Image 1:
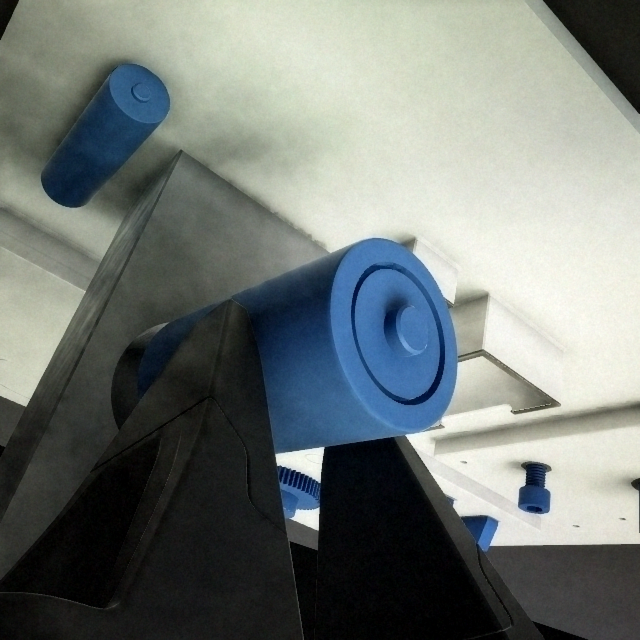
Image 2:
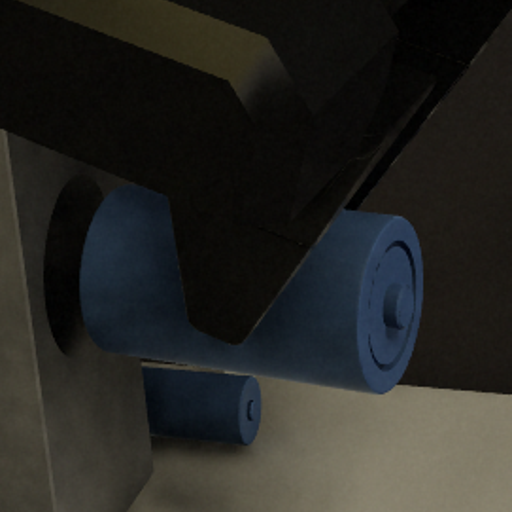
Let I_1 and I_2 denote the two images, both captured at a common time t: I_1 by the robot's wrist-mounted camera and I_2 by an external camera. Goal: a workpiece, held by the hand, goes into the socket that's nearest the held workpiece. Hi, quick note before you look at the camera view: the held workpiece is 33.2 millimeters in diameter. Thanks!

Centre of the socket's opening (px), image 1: (187, 396)
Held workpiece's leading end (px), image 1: (201, 389)
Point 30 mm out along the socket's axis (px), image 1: (255, 368)
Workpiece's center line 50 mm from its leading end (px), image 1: (365, 341)
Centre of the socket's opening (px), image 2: (79, 266)
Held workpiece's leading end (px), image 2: (115, 267)
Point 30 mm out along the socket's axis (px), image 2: (222, 274)
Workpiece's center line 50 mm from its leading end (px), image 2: (352, 300)
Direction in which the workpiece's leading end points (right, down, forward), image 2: [-0.84, -0.08, 0.53]
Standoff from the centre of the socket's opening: 8 mm
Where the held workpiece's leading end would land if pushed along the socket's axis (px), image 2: (80, 265)
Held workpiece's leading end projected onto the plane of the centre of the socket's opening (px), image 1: (186, 395)

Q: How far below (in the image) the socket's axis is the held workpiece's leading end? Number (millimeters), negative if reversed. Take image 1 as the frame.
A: 0

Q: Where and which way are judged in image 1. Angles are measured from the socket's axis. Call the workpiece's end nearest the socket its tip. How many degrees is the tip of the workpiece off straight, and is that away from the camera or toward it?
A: 6°, toward the camera

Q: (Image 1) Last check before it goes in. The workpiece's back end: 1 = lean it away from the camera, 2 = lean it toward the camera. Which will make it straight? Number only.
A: 2

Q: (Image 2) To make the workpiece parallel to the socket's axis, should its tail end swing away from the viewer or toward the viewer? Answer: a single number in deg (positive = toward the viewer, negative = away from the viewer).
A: -6

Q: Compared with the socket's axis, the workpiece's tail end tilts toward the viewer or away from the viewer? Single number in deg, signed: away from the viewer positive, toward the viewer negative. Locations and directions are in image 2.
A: -6
